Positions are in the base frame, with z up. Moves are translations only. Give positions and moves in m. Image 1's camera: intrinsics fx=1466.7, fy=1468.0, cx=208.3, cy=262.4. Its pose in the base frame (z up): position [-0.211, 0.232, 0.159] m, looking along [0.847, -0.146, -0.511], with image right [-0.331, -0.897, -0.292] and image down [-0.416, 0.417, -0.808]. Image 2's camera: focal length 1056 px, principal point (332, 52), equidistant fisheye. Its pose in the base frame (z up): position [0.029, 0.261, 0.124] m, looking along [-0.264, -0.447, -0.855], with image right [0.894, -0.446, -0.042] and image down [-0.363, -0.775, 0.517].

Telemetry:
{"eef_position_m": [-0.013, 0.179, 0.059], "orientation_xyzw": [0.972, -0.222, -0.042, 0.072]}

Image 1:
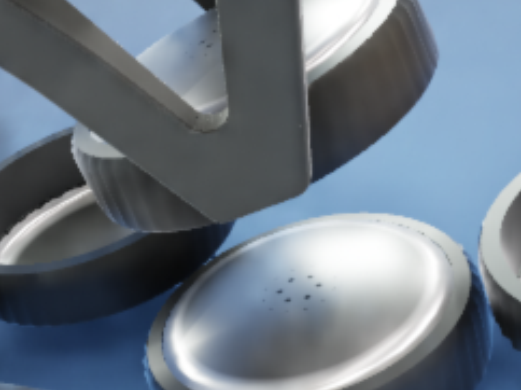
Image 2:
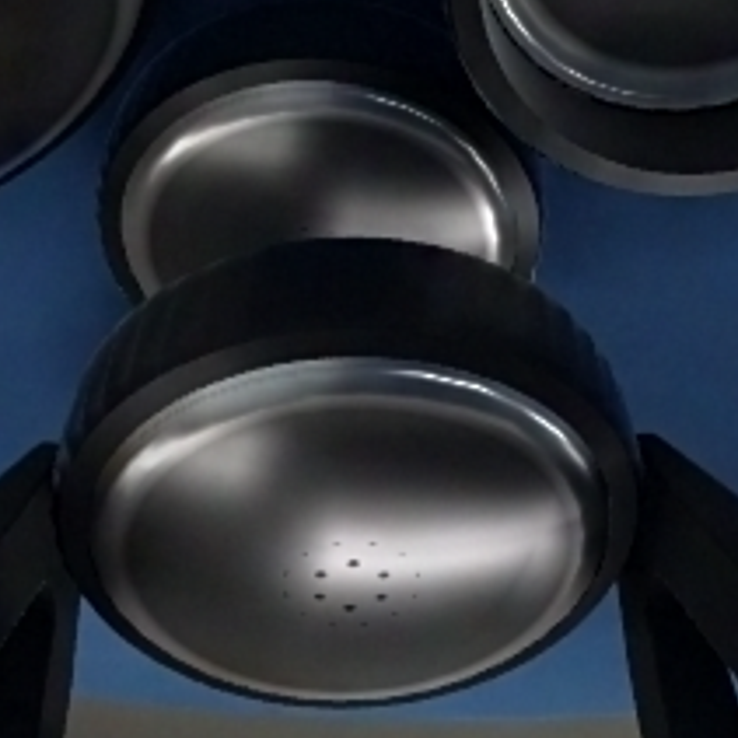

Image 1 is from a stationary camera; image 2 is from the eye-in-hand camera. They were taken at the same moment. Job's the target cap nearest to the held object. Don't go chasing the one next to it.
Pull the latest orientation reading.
[0.972, -0.222, -0.042, 0.072]

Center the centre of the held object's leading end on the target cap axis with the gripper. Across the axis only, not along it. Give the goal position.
[-0.016, 0.183, 0.059]

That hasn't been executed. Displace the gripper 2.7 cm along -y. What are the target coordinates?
[-0.013, 0.152, 0.059]
